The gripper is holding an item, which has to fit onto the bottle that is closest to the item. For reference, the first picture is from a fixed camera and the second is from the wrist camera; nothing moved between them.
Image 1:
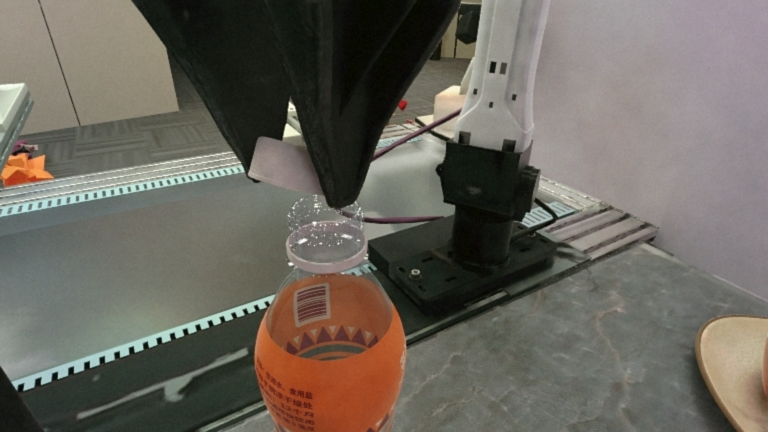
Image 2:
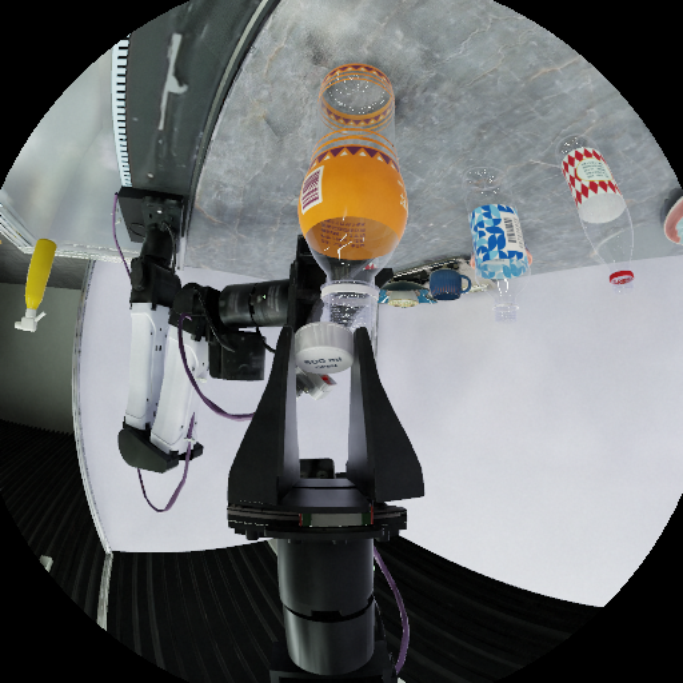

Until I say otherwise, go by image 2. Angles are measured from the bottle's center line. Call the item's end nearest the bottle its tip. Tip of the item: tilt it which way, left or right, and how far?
3° to the right

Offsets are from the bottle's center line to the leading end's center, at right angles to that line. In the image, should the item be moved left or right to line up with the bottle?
Right

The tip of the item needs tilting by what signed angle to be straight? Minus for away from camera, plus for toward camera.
+26°

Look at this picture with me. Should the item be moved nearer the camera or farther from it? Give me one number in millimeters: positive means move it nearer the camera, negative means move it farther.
+1.7 mm

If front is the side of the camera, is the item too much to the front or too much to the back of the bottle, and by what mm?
Too much to the back, 1.7 mm.

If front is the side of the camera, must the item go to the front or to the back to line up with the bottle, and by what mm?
To the front, 1.7 mm.
